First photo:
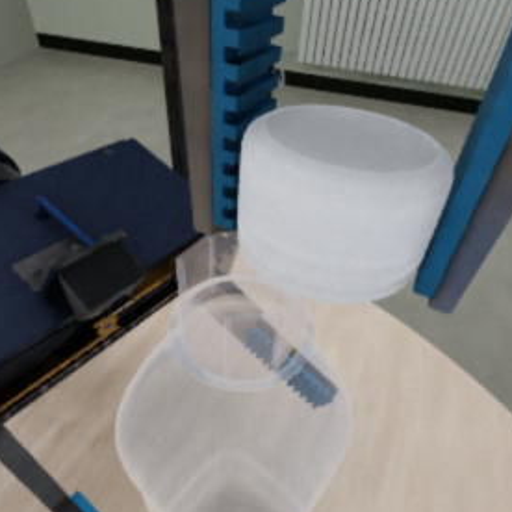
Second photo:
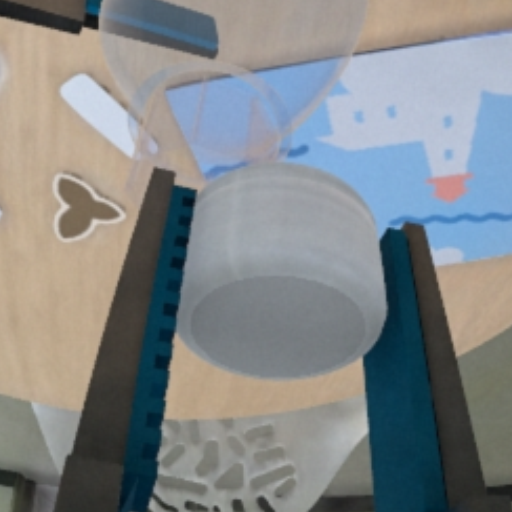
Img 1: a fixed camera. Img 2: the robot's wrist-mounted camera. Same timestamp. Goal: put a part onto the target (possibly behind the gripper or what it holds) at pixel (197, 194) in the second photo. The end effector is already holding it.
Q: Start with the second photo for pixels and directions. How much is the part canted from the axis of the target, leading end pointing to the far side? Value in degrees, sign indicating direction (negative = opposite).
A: 4.9
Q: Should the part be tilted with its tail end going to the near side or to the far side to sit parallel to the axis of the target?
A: far side
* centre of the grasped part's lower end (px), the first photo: (325, 251)
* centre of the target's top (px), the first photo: (243, 270)
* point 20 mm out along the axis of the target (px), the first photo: (247, 181)
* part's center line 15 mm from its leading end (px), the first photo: (342, 176)
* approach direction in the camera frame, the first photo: [-0.10, 0.71, 0.70]
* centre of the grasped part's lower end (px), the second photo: (279, 228)
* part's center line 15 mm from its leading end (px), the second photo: (278, 296)
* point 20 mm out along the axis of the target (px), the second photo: (184, 286)
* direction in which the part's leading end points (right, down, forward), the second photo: [-0.04, -0.59, 0.81]
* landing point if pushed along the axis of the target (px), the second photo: (280, 195)
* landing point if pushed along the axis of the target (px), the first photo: (318, 280)
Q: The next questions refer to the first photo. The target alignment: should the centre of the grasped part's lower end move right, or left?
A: left
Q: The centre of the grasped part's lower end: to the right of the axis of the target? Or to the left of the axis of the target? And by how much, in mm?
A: right, 15.0 mm
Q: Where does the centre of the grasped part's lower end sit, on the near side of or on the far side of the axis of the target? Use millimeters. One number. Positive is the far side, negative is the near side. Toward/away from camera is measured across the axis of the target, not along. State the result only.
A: 0.0
